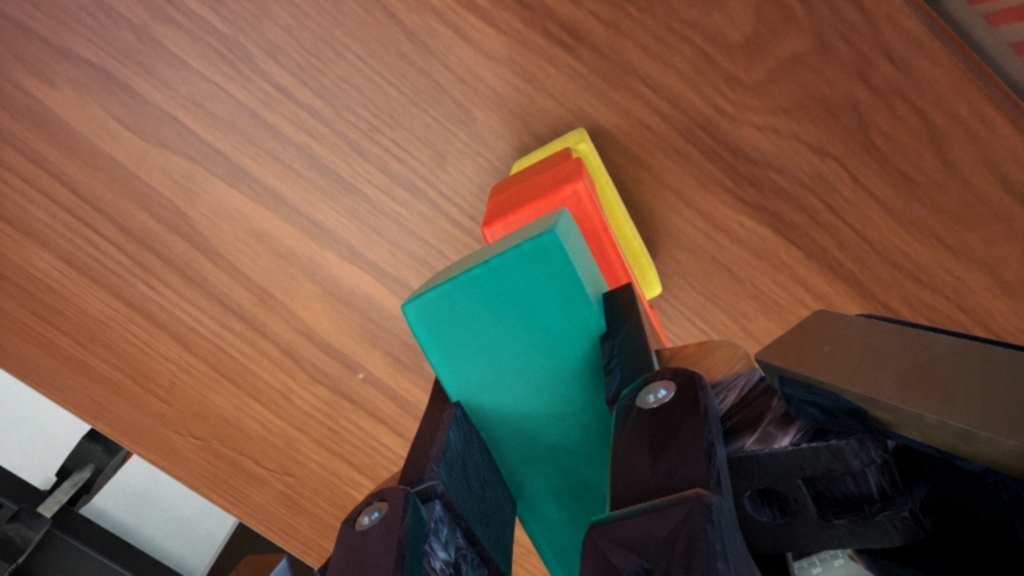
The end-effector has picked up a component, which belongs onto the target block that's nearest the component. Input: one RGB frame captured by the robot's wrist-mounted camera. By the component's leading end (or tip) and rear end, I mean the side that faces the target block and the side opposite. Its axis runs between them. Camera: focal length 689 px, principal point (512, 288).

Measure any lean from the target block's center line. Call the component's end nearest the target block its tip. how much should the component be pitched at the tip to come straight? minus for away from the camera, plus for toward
+8.1°

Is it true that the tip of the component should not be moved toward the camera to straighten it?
No

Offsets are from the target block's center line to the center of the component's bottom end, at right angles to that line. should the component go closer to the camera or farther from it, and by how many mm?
farther from the camera, 3.2 mm

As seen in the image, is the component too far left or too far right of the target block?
Too far left

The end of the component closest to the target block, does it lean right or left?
It leans right.

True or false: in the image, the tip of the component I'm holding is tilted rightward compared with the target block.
True

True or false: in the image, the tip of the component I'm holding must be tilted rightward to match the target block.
False

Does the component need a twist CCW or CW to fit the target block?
It needs a 1.9° twist CW.
